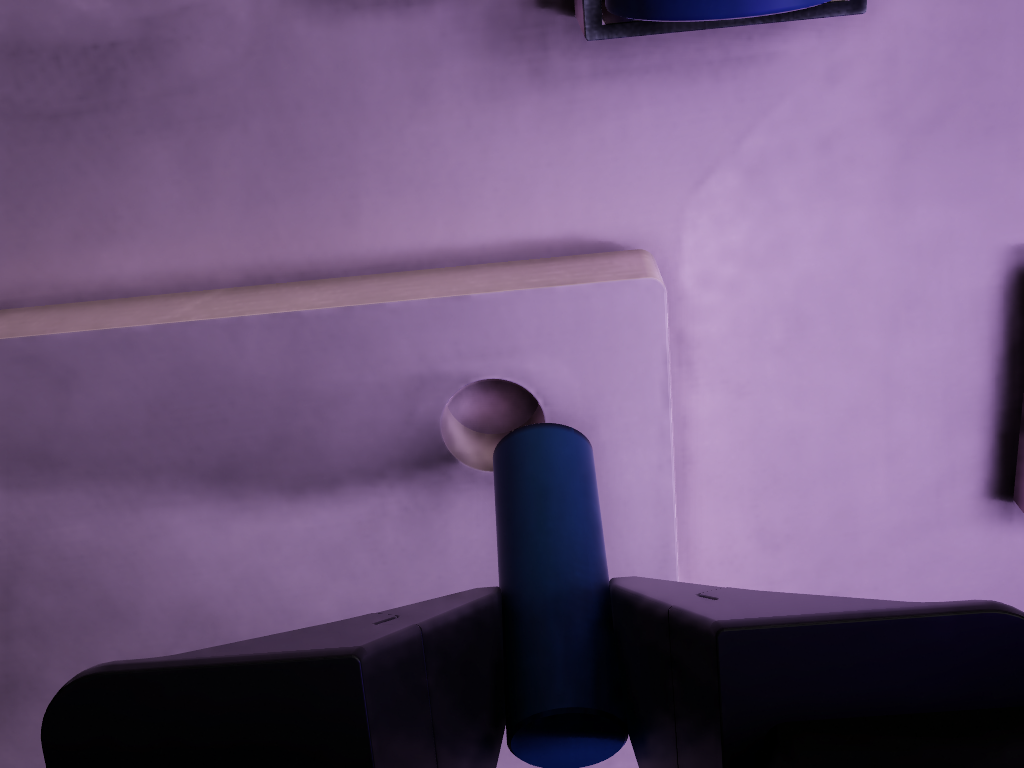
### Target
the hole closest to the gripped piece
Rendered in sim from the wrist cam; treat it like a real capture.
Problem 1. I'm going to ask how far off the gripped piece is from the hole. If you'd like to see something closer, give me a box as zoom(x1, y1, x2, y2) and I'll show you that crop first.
zoom(290, 278, 780, 768)
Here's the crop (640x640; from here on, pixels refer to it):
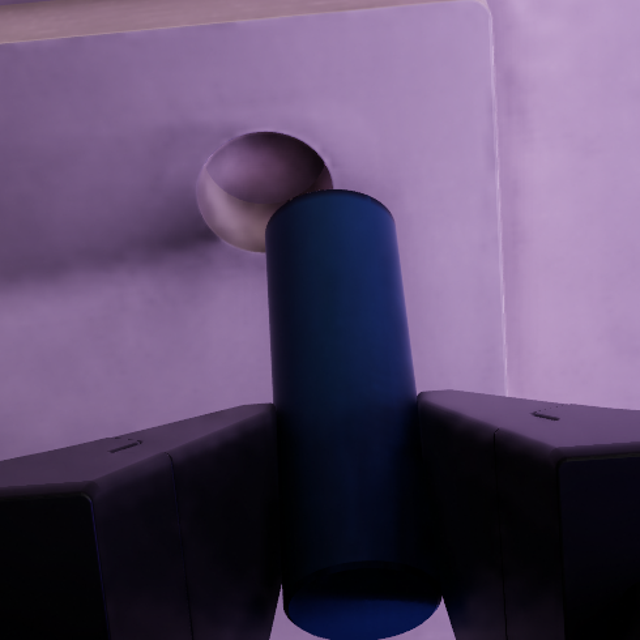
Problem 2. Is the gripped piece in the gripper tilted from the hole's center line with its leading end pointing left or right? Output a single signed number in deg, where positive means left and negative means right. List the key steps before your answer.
Leading end at [330, 230]
30 mm back along its center line: [348, 440]
If it were straight, that would be at [342, 368]
The difference has a component of 4.4 px right
At about 9.44 px/mm, that's 4.4 / 9.44 = 0.5 mm
Its tail end leans asin(0.5 / 30) = 1° that way, so its leading end points left
Final answer: 1
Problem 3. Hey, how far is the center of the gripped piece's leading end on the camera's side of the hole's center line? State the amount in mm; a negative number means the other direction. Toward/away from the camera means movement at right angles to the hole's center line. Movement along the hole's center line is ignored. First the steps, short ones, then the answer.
Leading end at [330, 230], hole at [265, 193]
Gap along the axis ≈ 11.7 mm
Pushed straight in, it lands at [326, 186]
Its miss has a component of 4.1 px towards the camera
Scale that way ≈ 6.96 px/mm
Offset = 4.1 / 6.96 = 0.6 mm
Final answer: 0.6
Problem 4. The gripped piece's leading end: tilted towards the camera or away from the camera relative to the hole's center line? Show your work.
If it were straight, the gripped piece would be seen about 29° from end-on
It's seen about 49° from end-on
Its tail end leans 49 - 29 = 20° away from the camera, so its leading end points towards the camera
Final answer: towards
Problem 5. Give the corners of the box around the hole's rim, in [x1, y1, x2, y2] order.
[198, 133, 331, 252]
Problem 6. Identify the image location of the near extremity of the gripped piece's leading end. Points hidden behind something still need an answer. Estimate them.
[329, 186]
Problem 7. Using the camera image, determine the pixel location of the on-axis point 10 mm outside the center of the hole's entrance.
[265, 231]
